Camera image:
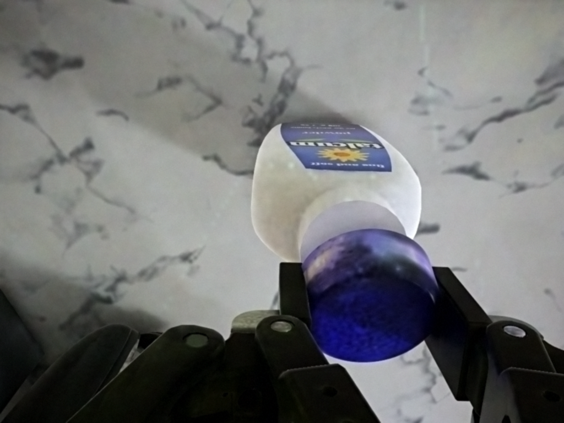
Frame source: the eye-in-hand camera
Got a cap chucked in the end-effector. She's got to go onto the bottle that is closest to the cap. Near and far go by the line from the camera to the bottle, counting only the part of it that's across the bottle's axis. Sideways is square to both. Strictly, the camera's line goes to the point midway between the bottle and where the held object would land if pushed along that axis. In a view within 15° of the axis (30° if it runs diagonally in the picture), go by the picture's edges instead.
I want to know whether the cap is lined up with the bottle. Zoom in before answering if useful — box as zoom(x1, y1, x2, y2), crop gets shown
zoom(250, 190, 470, 410)
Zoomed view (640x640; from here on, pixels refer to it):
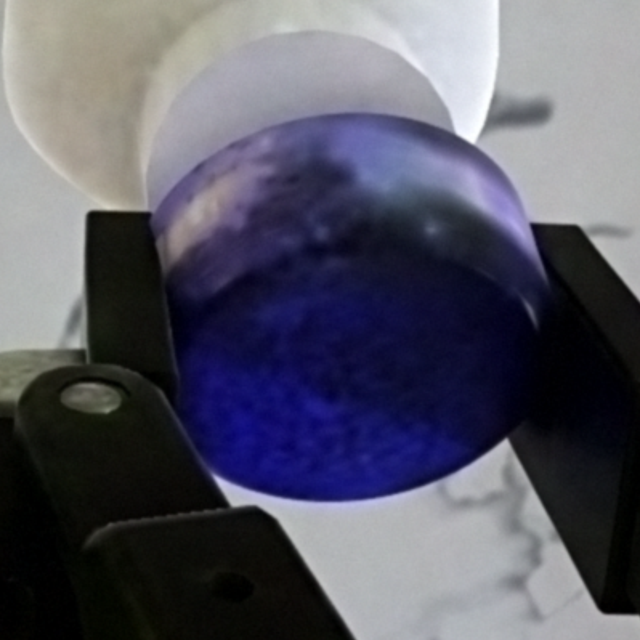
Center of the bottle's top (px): (303, 181)
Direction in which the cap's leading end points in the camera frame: [-0.02, -0.60, 0.80]
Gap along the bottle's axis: 20.6 mm
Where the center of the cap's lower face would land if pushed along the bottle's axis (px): (300, 186)
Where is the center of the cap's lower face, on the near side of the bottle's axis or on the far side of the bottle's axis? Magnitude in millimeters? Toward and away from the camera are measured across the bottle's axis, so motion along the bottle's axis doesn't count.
0.4 mm to the far side
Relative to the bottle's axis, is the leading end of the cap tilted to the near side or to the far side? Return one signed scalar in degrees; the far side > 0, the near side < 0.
-17
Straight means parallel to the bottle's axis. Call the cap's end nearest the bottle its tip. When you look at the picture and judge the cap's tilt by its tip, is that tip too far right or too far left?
The tip is too far right.
